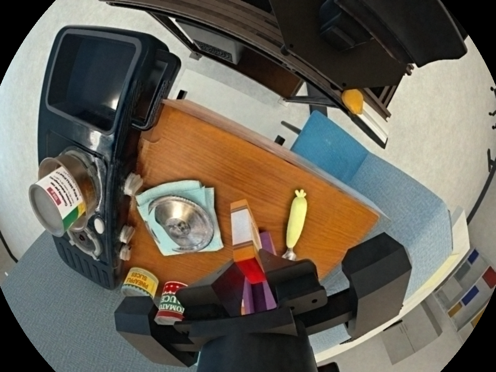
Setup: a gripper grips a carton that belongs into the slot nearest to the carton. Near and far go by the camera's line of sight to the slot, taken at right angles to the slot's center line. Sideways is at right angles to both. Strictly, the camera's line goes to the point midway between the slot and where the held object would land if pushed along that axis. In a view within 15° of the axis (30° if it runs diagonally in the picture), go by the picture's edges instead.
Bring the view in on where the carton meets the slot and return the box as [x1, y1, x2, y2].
[190, 190, 360, 360]
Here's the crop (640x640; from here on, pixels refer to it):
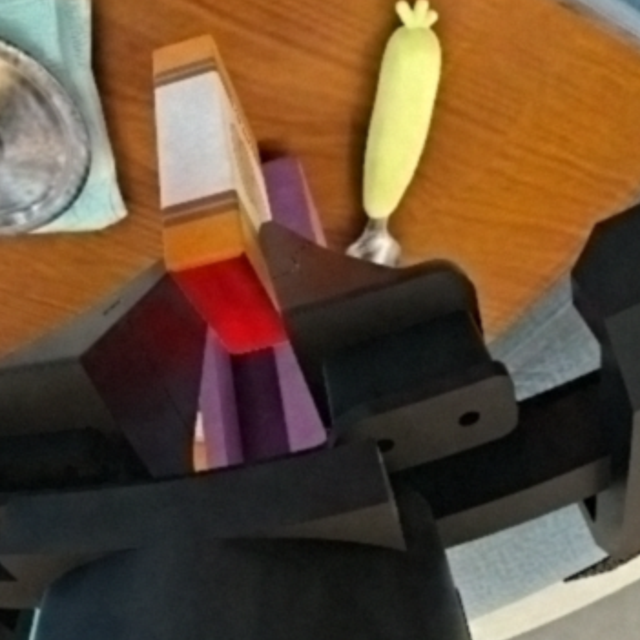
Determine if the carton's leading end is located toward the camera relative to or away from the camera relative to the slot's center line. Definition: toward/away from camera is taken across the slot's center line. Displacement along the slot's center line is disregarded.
away
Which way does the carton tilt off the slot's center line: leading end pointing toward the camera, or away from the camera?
toward
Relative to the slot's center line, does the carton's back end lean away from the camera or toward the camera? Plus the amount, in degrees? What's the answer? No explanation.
3° away
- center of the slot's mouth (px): (245, 365)
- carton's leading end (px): (245, 239)
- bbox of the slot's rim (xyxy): [205, 259, 294, 482]
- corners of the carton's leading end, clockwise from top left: (205, 155), (256, 140), (296, 341), (231, 357)
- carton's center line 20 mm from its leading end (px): (225, 201)
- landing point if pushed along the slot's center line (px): (269, 284)
